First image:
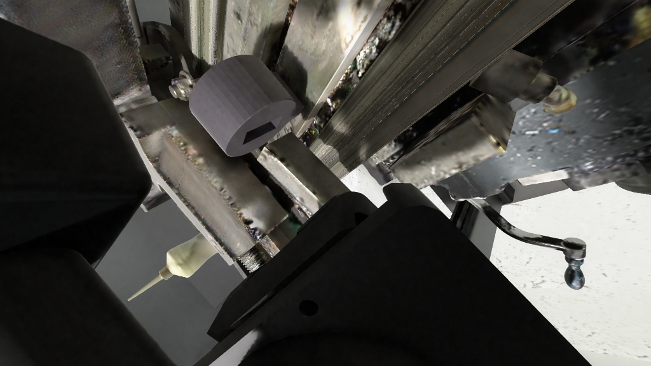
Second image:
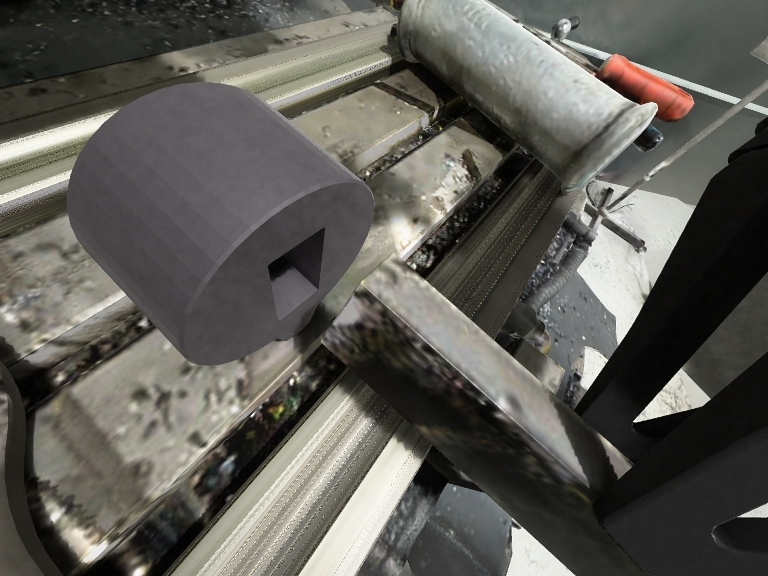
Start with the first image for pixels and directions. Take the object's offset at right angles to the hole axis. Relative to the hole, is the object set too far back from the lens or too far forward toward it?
Too far forward toward the lens, 6.0 mm.
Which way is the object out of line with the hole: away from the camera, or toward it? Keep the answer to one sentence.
It is out of line toward the camera.
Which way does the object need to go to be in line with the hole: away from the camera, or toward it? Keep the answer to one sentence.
It needs to go away from the camera.
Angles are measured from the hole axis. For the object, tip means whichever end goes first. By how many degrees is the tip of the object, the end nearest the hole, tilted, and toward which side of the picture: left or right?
6° to the left
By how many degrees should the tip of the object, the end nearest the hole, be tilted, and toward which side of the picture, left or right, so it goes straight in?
6° to the right
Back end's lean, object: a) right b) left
a
